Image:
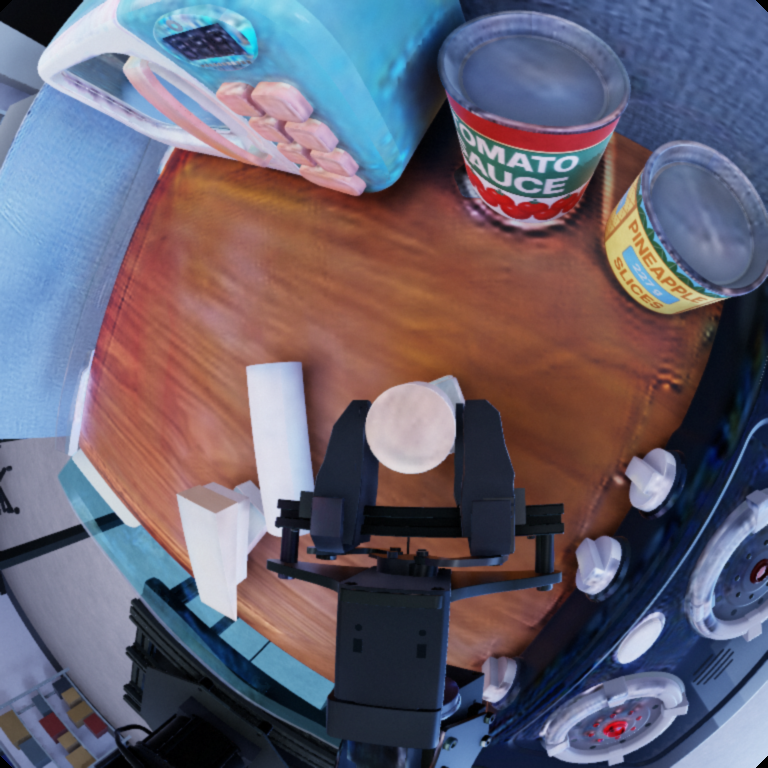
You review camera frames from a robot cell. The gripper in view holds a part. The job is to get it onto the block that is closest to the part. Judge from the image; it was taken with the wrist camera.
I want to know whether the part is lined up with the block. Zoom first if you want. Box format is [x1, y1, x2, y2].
[310, 270, 530, 490]
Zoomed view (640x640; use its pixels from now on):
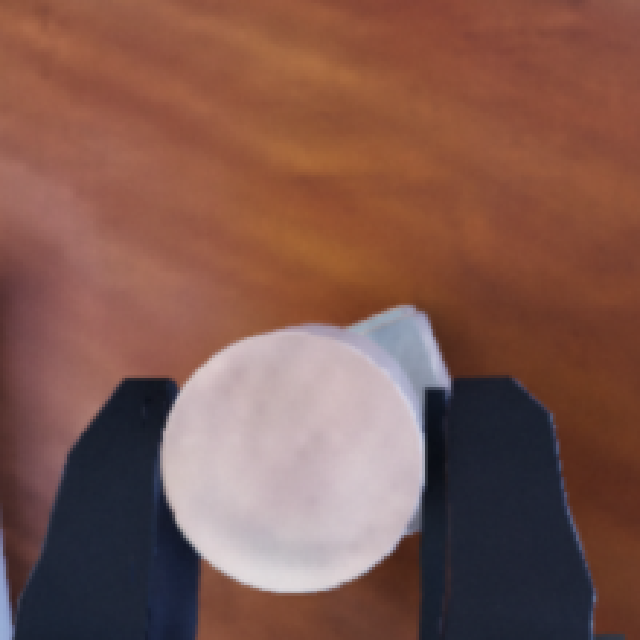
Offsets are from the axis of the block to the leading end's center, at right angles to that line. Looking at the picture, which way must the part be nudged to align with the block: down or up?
Down
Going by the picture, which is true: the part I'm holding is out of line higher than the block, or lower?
higher
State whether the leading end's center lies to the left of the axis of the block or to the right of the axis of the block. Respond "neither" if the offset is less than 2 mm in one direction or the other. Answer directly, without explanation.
Left
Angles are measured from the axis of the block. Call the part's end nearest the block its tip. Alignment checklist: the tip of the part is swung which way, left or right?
left
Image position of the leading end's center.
[314, 432]
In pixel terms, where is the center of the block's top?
[349, 447]
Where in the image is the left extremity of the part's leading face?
[208, 429]
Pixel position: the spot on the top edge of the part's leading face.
[315, 324]
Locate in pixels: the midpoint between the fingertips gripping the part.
[303, 385]
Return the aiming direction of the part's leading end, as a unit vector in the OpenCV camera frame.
[0.18, -0.03, 0.98]
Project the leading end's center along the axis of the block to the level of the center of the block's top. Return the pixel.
[320, 428]
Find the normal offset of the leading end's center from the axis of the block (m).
0.0050 m
